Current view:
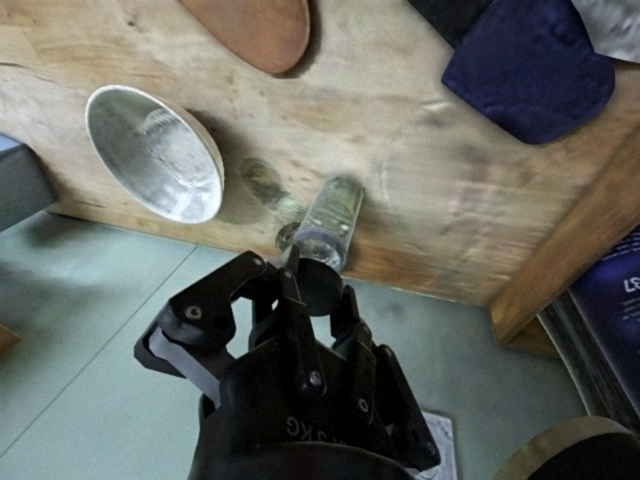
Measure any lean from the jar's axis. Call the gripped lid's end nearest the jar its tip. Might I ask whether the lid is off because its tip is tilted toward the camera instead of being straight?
No

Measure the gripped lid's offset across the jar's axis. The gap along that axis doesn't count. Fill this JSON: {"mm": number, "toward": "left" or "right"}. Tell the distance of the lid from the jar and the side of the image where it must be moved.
{"mm": 2.7, "toward": "left"}

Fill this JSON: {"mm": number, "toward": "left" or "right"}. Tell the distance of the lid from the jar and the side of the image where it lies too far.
{"mm": 2.7, "toward": "right"}

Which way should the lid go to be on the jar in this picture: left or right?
left

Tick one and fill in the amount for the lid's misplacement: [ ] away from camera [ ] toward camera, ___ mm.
Away from camera, 3.6 mm
